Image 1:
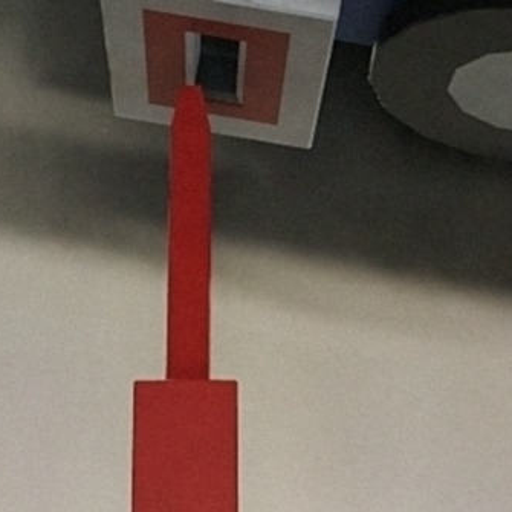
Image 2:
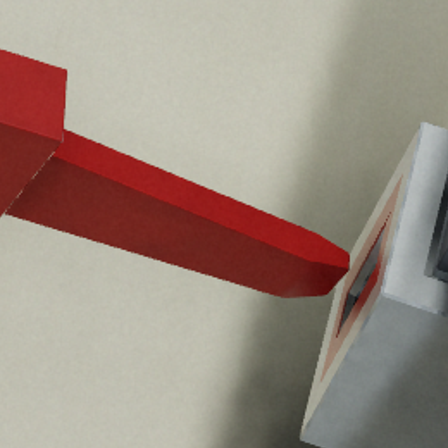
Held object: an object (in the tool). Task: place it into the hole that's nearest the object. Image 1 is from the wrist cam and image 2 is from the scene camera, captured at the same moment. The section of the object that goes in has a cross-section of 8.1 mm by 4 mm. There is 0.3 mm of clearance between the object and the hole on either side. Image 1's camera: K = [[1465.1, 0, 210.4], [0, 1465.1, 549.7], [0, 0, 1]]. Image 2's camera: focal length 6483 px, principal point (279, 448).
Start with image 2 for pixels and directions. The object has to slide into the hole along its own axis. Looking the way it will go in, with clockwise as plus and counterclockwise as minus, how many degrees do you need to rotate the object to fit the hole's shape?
+3°

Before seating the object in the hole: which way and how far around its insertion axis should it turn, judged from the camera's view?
clockwise 3°

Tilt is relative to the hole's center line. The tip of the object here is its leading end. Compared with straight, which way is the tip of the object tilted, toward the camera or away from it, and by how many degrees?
Away from the camera, 15°

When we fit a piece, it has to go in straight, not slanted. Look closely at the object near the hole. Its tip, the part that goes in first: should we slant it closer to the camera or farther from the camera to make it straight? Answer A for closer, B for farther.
A

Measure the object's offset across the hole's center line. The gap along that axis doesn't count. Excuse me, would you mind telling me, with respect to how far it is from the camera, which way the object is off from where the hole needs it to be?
Too far from the camera

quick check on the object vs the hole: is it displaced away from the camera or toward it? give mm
away from the camera, 4 mm

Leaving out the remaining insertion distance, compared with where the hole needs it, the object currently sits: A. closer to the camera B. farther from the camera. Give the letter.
B

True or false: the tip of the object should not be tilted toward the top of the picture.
True

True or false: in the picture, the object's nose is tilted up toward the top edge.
True
